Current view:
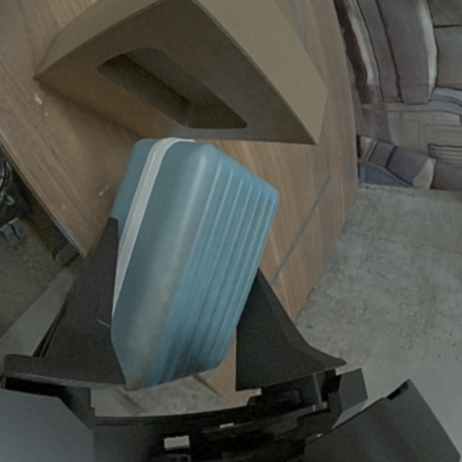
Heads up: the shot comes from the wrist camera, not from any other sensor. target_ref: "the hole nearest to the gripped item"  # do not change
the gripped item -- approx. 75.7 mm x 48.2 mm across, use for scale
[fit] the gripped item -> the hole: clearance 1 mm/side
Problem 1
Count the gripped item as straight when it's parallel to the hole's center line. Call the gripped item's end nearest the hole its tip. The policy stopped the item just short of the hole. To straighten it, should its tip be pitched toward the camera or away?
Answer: Its tip should be pitched away from the camera.
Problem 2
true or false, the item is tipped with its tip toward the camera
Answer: true
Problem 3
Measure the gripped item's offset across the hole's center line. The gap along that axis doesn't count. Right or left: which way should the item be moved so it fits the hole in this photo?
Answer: left
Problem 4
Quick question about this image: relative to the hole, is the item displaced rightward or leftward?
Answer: It's displaced rightward.
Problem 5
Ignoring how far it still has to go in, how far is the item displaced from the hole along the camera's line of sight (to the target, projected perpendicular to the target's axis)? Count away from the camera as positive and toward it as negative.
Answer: +2.3 mm
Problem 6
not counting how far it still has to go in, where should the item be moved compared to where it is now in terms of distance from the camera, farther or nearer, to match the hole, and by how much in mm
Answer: nearer, 2.3 mm
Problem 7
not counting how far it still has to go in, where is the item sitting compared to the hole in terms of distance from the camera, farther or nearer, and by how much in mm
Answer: farther, 2.3 mm
